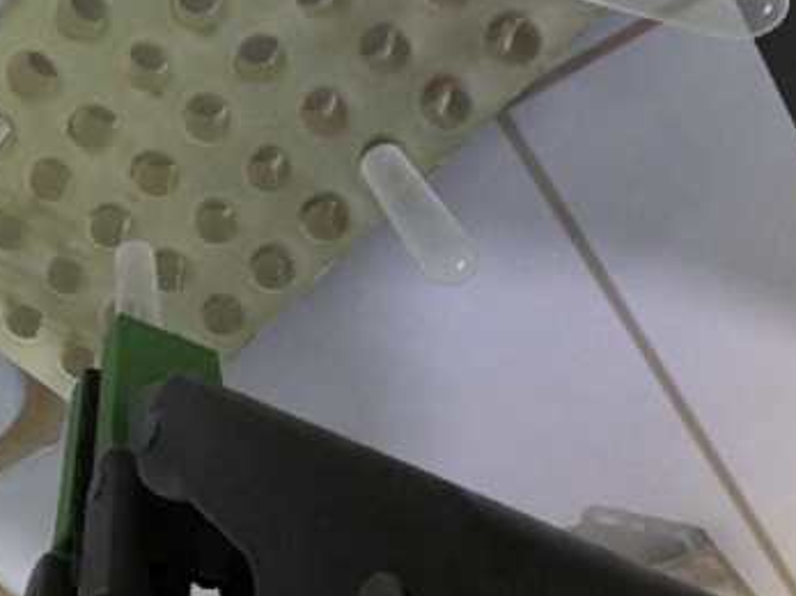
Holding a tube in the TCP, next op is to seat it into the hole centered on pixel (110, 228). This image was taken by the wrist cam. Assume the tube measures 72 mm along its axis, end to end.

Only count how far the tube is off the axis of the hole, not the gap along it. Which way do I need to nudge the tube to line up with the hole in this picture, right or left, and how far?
Left, 8.4 mm
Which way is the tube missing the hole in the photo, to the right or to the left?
It's missing it to the right.
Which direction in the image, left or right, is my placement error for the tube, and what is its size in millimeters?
Right, 8.4 mm
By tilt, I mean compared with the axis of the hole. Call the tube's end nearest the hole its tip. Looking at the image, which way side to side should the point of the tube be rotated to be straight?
Right
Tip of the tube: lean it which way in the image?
Right
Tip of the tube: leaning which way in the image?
Left
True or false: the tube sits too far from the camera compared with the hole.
True
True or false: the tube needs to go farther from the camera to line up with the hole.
False
